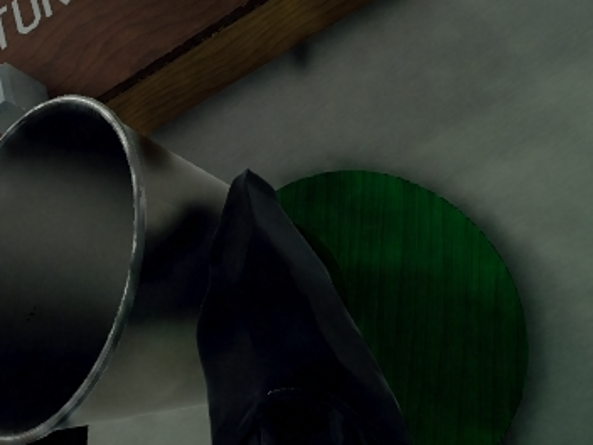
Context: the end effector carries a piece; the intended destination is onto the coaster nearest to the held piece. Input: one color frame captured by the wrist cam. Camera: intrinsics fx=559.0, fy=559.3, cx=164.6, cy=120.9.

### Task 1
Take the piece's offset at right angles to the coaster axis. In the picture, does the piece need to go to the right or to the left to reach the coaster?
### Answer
It needs to go to the right.
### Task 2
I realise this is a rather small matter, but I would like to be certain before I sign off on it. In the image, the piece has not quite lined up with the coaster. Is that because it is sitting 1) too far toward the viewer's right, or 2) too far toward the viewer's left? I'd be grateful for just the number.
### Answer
2
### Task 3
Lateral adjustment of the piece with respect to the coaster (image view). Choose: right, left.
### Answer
Right
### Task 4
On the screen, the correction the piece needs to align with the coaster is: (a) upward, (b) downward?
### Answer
(b) downward
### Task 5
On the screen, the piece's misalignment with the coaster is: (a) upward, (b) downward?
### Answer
(a) upward
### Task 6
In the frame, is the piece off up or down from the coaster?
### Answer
up
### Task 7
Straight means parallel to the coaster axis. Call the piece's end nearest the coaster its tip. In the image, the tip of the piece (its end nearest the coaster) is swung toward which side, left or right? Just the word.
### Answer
right
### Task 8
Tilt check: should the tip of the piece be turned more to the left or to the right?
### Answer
left
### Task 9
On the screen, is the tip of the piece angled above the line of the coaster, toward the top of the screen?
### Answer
No
